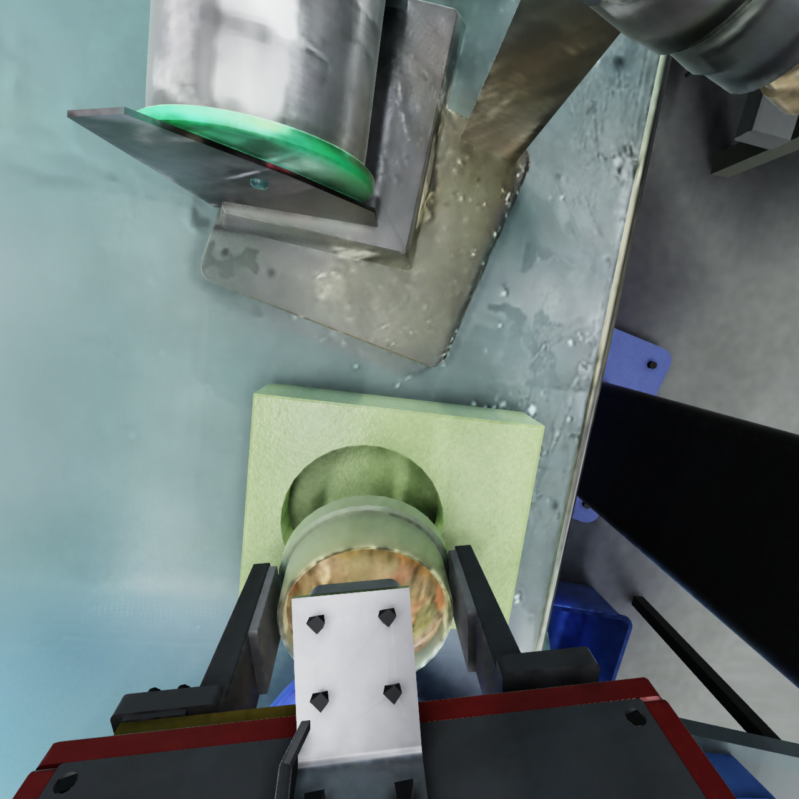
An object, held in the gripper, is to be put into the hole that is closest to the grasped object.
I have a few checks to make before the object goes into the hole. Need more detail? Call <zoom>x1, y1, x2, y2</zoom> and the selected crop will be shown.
<zoom>170, 340, 530, 700</zoom>
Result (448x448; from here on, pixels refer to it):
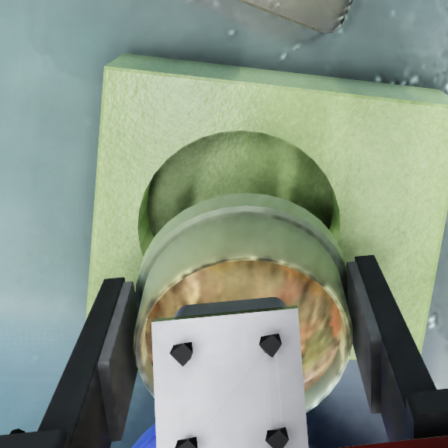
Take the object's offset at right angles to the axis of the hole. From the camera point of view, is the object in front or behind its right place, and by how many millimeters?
Behind, 16.5 mm
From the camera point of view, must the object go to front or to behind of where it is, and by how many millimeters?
To front, 16.5 mm
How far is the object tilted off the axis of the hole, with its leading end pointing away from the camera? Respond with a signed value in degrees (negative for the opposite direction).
-7.1
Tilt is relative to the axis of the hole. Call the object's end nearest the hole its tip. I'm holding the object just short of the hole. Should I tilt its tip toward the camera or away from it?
Away from the camera.
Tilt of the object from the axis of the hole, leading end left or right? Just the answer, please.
Left
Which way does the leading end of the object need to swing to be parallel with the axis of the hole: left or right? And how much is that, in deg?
Right, 1.7°
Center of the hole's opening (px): (240, 228)
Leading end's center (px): (243, 283)
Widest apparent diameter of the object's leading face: 206 px
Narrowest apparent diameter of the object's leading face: 173 px
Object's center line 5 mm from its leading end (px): (244, 292)
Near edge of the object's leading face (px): (248, 191)
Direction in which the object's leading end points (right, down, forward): [-0.08, -0.30, 0.95]
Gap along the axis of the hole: 9.6 mm
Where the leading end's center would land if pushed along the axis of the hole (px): (244, 269)
